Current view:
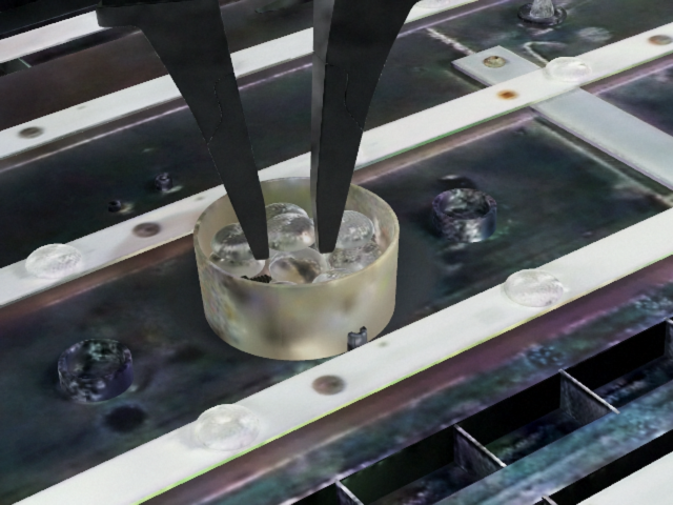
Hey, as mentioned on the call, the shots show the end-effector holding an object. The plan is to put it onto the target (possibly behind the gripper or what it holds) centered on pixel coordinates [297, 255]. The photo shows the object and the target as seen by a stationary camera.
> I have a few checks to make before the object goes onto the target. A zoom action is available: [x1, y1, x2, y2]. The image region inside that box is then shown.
[240, 210, 350, 320]
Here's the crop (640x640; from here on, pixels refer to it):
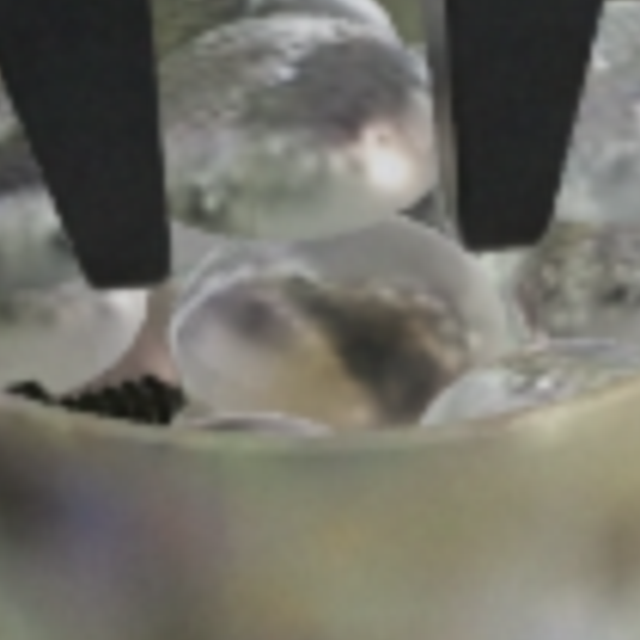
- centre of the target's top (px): [334, 265]
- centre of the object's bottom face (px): [289, 150]
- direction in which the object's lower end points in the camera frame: [0.04, 0.83, 0.55]
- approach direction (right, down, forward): [0.03, 0.84, 0.55]
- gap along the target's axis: 4.3 mm
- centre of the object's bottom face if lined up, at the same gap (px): [330, 186]
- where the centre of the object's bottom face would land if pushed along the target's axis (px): [293, 228]
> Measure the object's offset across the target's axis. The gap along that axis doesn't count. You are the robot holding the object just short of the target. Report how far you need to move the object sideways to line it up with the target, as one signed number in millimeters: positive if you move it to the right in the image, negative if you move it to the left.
+1.8 mm
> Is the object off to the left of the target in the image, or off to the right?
It's off to the left.
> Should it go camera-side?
Yes.
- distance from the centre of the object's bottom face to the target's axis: 3.7 mm
